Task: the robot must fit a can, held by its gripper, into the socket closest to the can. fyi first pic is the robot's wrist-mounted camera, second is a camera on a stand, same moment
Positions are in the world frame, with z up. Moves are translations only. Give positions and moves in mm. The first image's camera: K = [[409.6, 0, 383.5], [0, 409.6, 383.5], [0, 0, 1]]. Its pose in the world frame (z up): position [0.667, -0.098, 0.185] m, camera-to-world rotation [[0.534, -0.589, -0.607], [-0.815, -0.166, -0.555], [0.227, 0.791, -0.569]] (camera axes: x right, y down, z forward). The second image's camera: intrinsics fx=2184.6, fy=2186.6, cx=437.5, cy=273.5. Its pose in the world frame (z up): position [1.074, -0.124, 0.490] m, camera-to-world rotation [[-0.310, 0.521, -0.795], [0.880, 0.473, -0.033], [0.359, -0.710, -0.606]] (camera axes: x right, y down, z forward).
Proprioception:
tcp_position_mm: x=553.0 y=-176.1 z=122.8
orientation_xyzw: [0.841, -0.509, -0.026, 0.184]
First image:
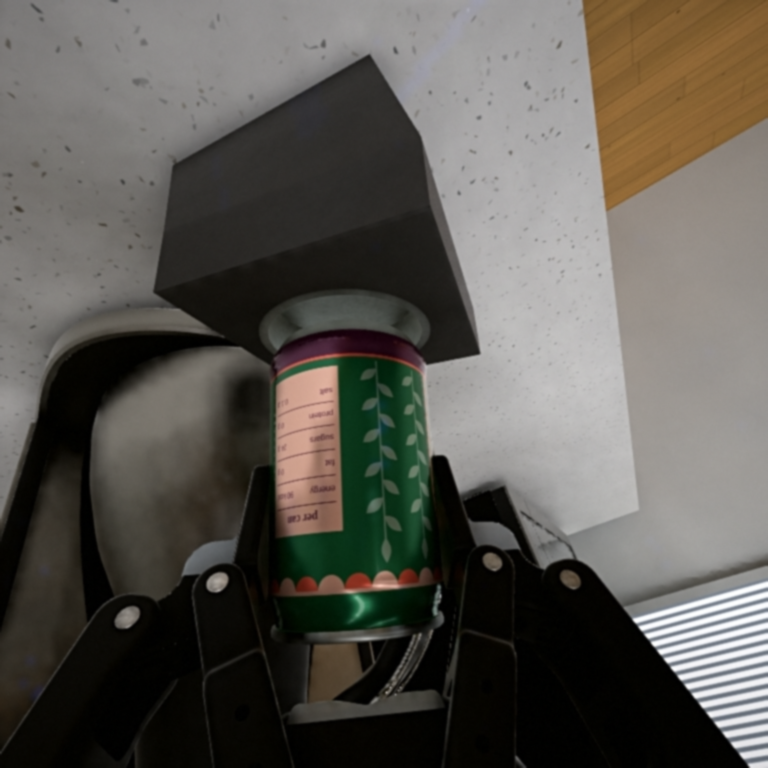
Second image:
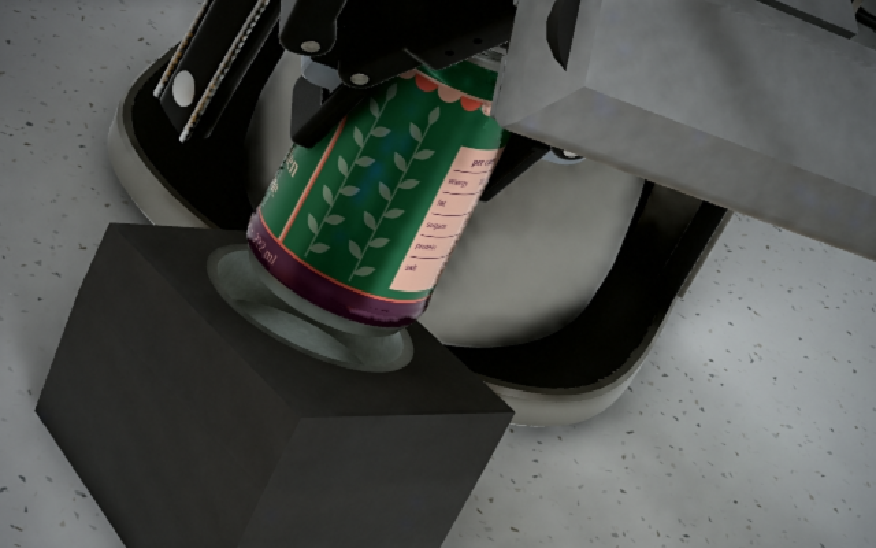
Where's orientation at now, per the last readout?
[0.841, -0.509, -0.026, 0.184]

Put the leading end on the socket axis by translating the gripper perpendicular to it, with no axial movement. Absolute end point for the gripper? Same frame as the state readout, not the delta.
x=549.1 y=-178.0 z=121.6

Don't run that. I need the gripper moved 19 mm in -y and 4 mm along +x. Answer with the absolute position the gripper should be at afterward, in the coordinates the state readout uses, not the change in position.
x=557.0 y=-195.1 z=122.8
